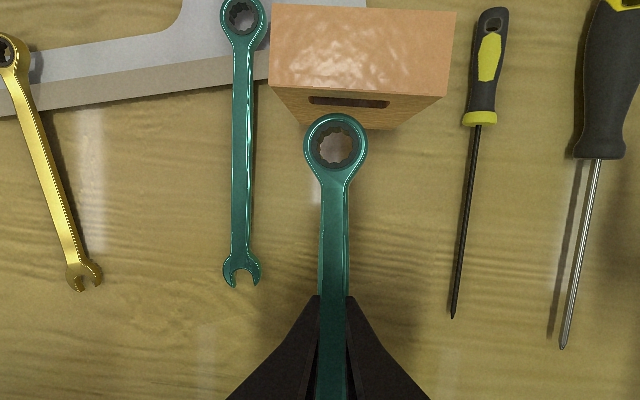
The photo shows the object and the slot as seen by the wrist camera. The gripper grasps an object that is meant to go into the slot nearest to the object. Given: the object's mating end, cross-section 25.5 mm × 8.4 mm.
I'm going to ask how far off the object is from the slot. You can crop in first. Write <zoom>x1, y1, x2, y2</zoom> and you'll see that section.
<zoom>200, 40, 510, 350</zoom>
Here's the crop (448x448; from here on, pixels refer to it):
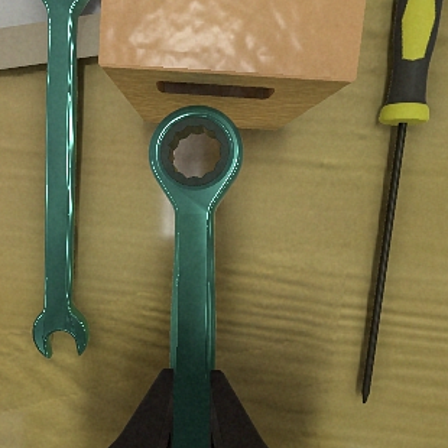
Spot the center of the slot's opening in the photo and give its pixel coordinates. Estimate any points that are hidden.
(214, 90)
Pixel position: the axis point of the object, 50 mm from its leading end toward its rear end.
(193, 292)
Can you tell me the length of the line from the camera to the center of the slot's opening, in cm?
11.0 cm
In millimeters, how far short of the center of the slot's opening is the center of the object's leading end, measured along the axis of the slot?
4 mm
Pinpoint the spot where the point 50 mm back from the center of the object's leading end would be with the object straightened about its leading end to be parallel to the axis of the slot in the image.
(183, 286)
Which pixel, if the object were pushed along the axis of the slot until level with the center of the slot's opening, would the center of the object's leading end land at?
(197, 92)
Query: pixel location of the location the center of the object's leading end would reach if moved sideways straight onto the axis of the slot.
(213, 106)
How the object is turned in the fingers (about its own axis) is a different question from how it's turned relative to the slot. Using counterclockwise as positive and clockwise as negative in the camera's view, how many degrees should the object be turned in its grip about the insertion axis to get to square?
-6°
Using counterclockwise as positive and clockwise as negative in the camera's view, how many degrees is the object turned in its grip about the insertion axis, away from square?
+6°
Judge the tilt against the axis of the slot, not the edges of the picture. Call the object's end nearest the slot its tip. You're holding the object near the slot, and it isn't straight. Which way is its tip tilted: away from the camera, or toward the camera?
away
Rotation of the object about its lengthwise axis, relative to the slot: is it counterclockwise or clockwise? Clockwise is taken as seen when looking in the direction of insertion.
Counterclockwise
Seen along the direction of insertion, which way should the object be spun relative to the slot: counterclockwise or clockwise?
It should be spun clockwise.
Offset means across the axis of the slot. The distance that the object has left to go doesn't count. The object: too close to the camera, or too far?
Too far
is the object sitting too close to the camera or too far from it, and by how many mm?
too far from the camera, 3 mm
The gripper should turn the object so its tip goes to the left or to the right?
So the tip goes to the right.
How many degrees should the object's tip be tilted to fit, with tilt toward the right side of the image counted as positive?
4°
